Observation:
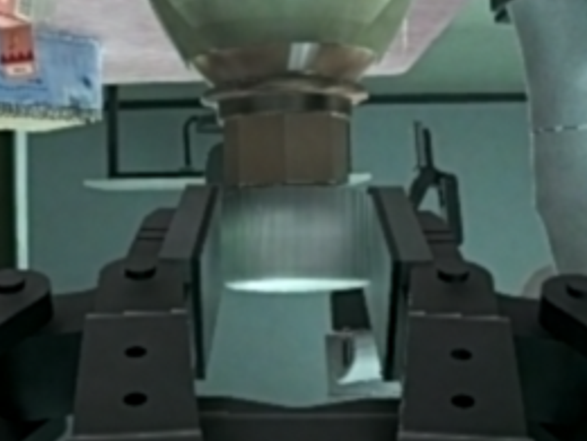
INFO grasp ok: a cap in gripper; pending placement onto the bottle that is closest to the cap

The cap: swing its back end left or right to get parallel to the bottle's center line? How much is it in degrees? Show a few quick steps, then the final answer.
Leading end at (296, 199)
10 mm back along its center line: (297, 252)
If it were straight, that would be at (297, 252)
The difference has a component of 0.6 px left
At about 5.34 px/mm, that's 0.6 / 5.34 = 0.1 mm
Its back end leans asin(0.1 / 10) = 1° that way, so its leading end points right
=> right, 1 deg
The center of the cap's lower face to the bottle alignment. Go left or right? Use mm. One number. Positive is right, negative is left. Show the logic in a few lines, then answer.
Leading end at (296, 199), bottle at (287, 185)
Gap along the axis ≈ 2.6 mm
Pushed straight on, it lands at (296, 185)
Its miss has a component of 8.8 px right
Scale that way ≈ 5.3 px/mm
Offset = 8.8 / 5.3 = 1.7 mm
=> -1.7
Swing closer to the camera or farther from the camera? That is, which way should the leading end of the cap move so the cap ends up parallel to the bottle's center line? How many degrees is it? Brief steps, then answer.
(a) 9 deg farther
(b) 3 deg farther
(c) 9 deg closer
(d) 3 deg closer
If it were straight, the cap would be seen about 89° from end-on
It's seen about 80° from end-on
Its back end leans 89 - 80 = 9° closer to the camera, so its leading end points farther from the camera
=> c
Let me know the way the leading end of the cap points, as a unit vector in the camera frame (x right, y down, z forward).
[-0.01, -0.97, 0.23]
